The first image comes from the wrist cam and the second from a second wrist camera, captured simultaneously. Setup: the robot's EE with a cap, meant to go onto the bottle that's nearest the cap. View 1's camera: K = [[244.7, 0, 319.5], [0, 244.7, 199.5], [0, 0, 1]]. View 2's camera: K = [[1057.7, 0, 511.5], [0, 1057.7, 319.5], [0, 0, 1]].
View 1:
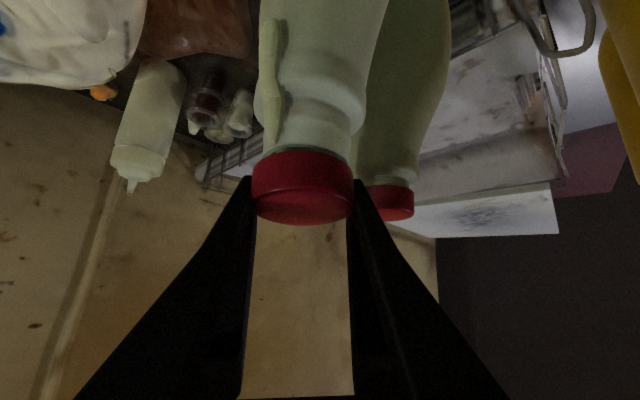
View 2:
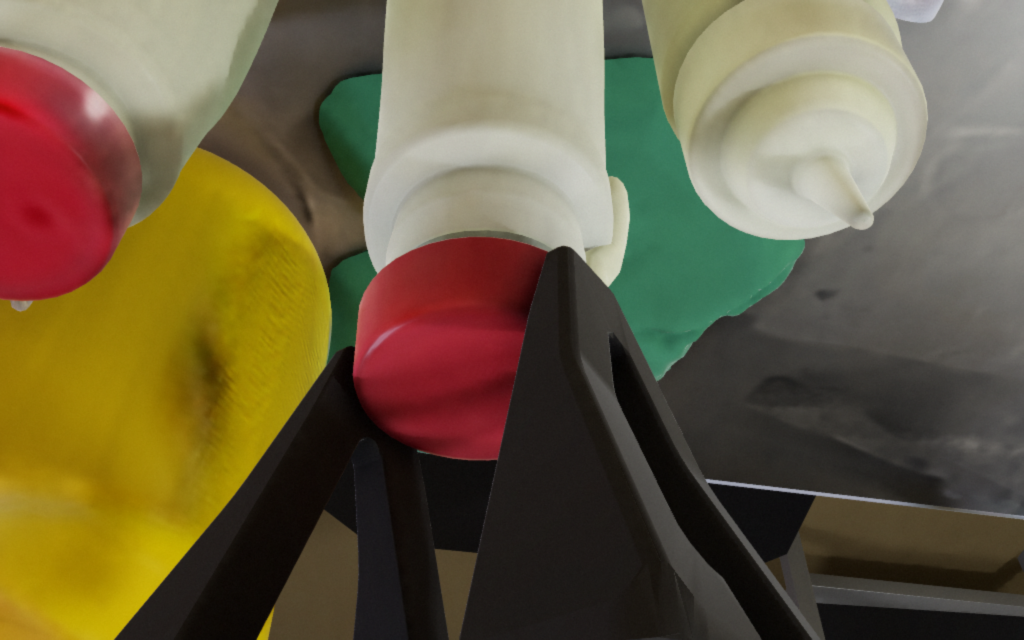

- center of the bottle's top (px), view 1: (303, 165)
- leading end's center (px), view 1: (303, 178)
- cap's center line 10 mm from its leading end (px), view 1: (302, 202)
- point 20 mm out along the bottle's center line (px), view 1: (299, 216)
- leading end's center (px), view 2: (479, 324)
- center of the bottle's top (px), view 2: (488, 312)
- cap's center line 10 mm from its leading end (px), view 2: (479, 373)
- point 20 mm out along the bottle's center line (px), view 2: (484, 399)
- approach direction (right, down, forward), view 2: [0.01, -0.65, 0.76]
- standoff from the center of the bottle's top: 4.6 mm
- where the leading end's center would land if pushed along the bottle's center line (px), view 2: (480, 305)
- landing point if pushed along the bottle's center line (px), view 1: (304, 167)
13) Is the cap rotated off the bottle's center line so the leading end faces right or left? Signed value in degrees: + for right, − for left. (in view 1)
-3
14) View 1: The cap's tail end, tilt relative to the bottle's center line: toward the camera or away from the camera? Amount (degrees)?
7° toward
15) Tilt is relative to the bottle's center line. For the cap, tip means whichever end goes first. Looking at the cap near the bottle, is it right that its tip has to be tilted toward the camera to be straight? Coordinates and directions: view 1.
Yes
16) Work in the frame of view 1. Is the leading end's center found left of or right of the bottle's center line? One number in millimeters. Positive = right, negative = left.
0.3
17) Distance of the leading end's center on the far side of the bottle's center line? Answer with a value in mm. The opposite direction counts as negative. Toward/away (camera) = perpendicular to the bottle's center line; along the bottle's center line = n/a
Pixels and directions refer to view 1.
1.8
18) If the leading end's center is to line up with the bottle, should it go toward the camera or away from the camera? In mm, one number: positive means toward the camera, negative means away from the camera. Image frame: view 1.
1.8
